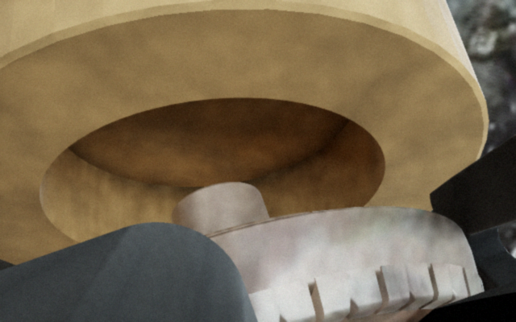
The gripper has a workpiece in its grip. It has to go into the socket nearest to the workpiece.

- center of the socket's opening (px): (218,199)
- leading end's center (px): (216,206)
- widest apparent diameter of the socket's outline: 347 px
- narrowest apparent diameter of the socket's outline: 161 px
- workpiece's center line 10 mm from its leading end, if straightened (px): (220,251)
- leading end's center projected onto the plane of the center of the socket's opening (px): (214,187)
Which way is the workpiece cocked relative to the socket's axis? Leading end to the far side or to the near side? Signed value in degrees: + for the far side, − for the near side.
2
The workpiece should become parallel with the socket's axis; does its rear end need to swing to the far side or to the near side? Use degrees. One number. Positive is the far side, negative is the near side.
2
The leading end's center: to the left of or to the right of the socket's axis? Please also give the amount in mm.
left, 0.6 mm
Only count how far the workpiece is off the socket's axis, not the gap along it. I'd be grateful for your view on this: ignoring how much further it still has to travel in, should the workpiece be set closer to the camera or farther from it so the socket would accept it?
farther
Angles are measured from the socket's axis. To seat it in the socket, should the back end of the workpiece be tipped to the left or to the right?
left
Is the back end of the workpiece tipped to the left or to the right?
right
